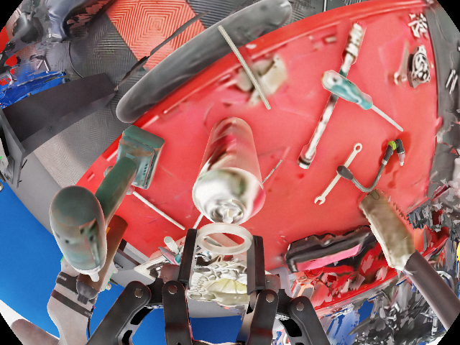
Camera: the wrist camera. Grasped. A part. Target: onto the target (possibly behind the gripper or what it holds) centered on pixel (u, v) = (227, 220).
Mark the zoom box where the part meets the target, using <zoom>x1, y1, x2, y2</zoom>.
<zoom>190, 180, 290, 280</zoom>
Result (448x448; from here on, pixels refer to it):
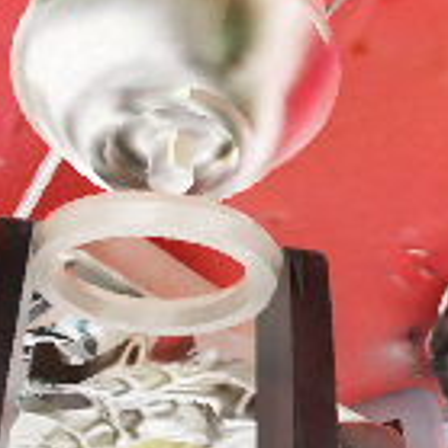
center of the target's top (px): (170, 180)
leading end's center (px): (154, 256)
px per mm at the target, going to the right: 5.7
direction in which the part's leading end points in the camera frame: [0.05, -0.65, 0.76]
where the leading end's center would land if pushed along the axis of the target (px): (159, 170)
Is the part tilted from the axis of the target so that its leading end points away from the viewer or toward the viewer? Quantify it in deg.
7° toward
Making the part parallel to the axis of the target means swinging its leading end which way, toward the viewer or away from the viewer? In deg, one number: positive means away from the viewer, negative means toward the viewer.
7
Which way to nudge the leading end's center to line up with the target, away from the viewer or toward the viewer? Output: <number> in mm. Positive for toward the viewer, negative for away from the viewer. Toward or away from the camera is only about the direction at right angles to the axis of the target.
-2.5
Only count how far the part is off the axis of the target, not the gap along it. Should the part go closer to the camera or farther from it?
Farther
